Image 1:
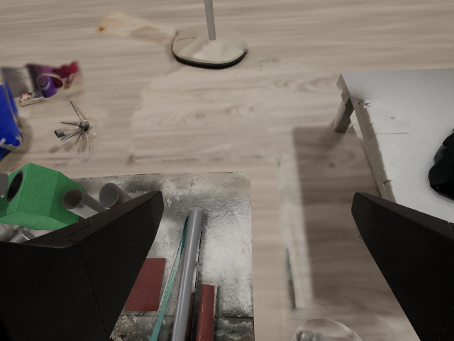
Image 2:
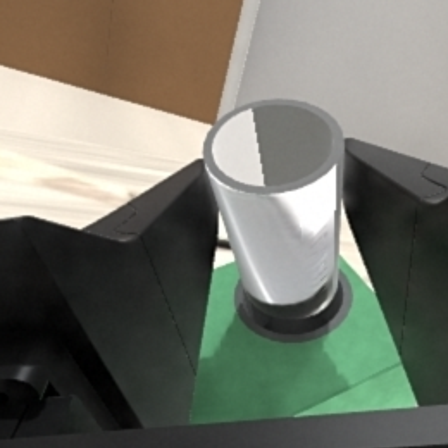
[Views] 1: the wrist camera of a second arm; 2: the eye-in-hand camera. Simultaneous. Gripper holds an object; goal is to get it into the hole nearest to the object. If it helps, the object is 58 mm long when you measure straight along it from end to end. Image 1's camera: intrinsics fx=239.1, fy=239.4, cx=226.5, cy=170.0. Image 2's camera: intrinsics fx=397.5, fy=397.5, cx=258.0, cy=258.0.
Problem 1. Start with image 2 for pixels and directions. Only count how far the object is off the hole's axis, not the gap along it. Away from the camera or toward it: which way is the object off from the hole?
toward

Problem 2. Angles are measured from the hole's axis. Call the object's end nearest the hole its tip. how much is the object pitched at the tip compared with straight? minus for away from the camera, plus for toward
-11°

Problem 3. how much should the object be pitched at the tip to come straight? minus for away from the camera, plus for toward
+11°
